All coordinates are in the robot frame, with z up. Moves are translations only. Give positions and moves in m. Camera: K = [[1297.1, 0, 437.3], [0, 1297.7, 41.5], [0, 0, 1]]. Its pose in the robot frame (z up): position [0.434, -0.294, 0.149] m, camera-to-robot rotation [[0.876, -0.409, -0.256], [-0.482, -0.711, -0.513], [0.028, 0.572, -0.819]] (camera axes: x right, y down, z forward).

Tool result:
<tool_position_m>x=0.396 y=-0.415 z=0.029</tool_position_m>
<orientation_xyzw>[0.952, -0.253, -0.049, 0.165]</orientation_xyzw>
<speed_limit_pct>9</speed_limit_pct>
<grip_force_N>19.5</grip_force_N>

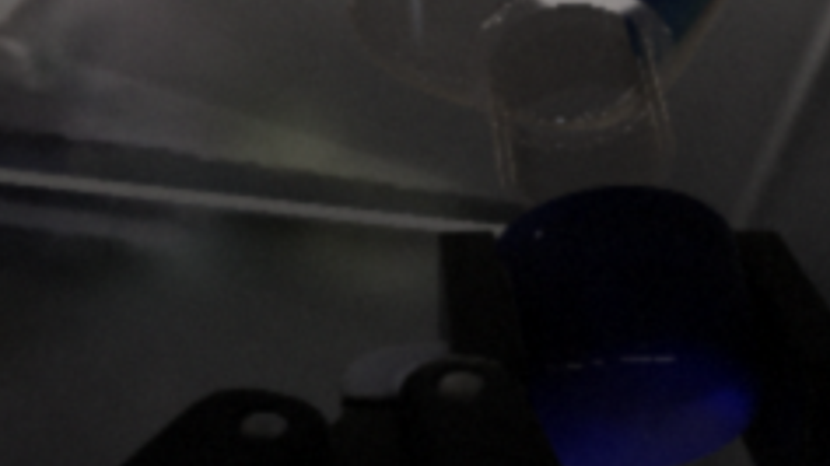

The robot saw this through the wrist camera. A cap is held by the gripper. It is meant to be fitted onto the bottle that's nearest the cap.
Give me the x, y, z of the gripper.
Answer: x=0.396 y=-0.415 z=0.029
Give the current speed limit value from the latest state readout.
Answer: 9%
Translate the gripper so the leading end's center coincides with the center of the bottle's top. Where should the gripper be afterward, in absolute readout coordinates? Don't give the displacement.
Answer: x=0.395 y=-0.417 z=0.006
